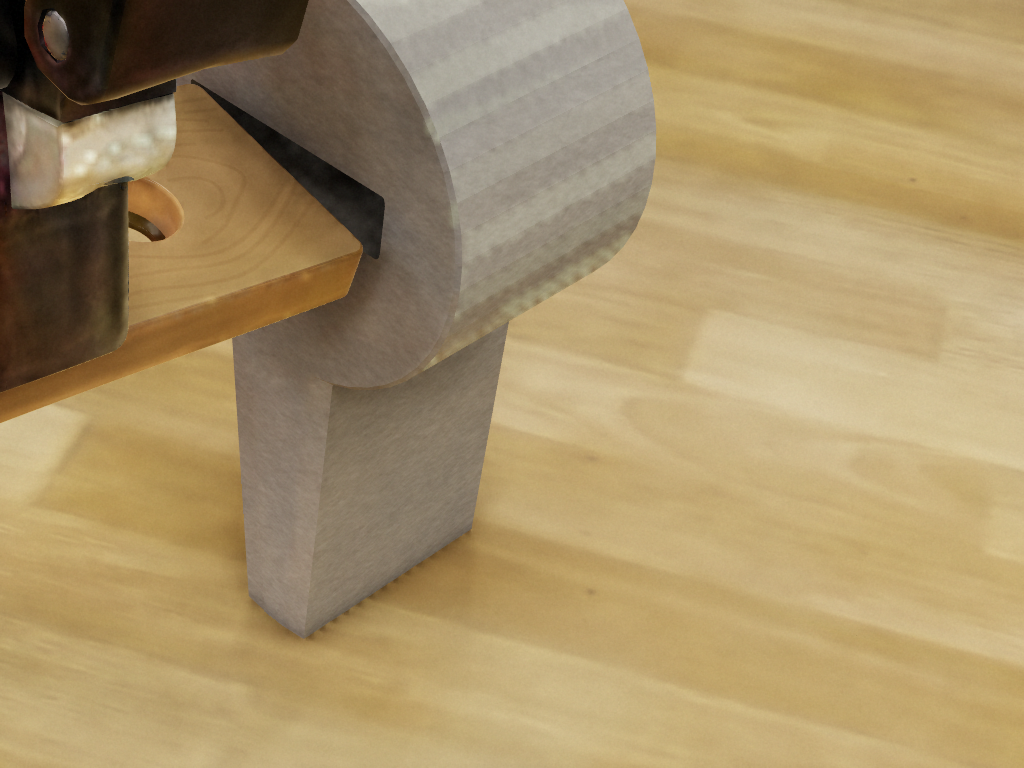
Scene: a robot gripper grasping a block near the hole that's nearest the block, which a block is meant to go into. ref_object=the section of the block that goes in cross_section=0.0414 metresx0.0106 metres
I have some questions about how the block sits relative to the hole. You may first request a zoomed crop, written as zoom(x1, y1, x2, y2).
zoom(110, 0, 510, 400)
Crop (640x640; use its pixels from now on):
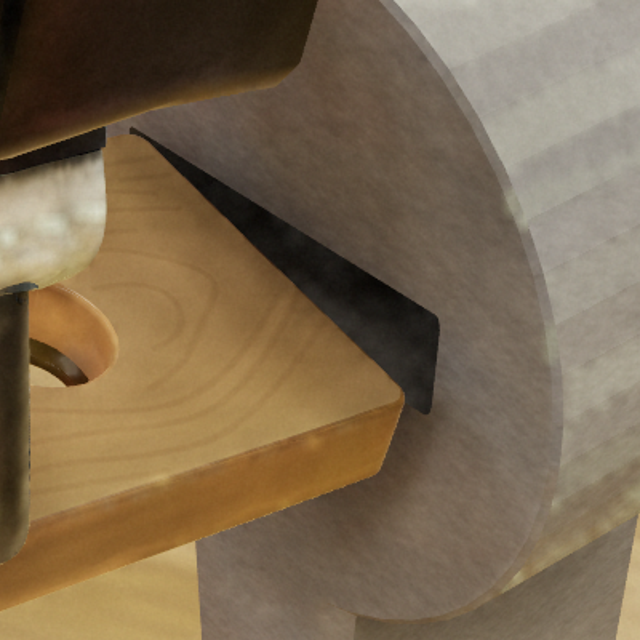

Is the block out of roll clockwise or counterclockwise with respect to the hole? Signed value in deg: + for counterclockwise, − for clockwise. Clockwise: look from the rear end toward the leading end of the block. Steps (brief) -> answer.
Across its leading end, its midline runs from [130, 163] to [404, 427]
Matched to the hole, that would run from [124, 199] to [413, 392]
So it's rolled about 11° clockwise
=> -11

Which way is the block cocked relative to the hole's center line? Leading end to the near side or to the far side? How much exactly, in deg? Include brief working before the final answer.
If it were straight, the block would be seen about 56° from end-on
It's seen about 52° from end-on
Its rear end leans 56 - 52 = 4° to the near side, so its leading end points to the far side
=> 4° to the far side

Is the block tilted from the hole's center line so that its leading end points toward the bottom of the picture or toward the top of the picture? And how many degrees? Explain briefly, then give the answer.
Leading end at [264, 292]
20 mm back along its center line: [89, 346]
If it were straight, that would be at [92, 375]
The difference has a component of 27.1 px toward the top of the picture
At about 11.65 px/mm, that's 27.1 / 11.65 = 2.3 mm
Its rear end leans asin(2.3 / 20) = 7° that way, so its leading end points toward the bottom of the picture
=> 7° down

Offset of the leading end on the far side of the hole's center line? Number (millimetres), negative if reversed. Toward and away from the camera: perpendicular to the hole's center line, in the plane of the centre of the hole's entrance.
-2.8

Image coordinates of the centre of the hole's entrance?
[276, 269]

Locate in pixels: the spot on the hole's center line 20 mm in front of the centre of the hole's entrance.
[107, 350]

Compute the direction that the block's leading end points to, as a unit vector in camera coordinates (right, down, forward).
[0.68, -0.29, 0.67]

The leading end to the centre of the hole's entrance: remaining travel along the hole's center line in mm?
4.2 mm

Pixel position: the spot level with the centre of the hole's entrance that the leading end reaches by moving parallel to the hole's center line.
[298, 275]

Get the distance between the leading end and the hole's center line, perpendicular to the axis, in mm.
3.2
